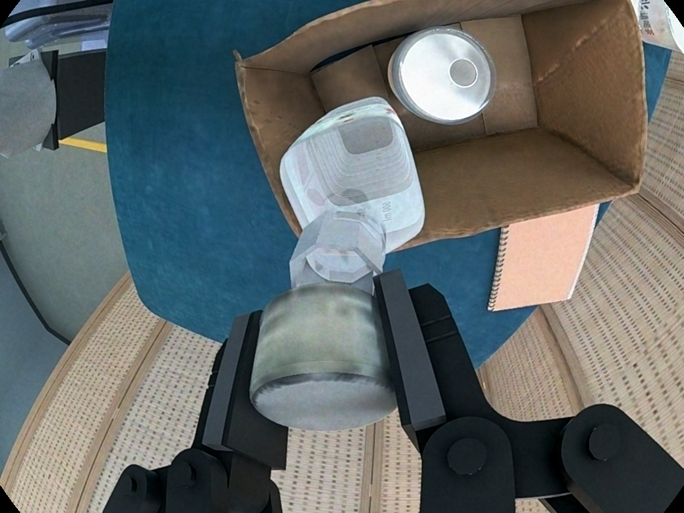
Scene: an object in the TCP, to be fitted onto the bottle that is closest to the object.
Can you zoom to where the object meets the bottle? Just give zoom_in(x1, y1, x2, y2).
zoom_in(190, 200, 500, 510)
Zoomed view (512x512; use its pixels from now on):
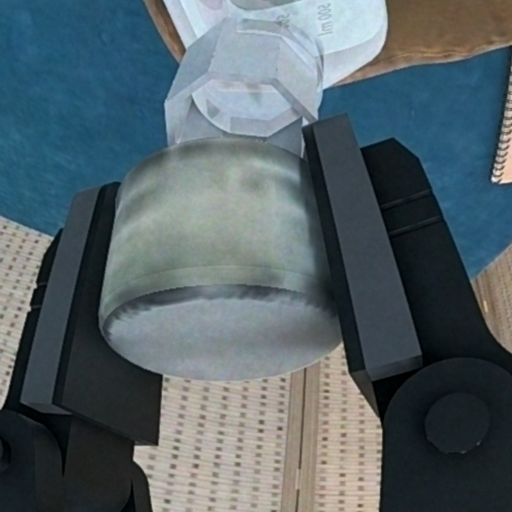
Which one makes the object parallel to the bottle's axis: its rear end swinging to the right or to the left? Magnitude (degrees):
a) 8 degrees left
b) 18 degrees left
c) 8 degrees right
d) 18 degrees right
a
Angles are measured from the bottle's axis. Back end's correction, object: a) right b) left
b
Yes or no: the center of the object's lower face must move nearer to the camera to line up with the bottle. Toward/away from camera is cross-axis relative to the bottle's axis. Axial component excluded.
Yes
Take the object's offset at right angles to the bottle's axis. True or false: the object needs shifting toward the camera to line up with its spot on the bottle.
True
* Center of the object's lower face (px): (223, 216)
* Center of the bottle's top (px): (238, 135)
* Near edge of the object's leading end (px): (237, 136)
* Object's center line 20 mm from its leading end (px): (225, 338)
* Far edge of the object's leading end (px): (213, 272)
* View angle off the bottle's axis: 42 degrees
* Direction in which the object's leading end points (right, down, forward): [-0.05, -0.59, 0.80]
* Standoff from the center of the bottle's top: 0.014 m
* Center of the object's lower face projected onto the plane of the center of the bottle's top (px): (234, 154)
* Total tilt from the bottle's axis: 8 degrees
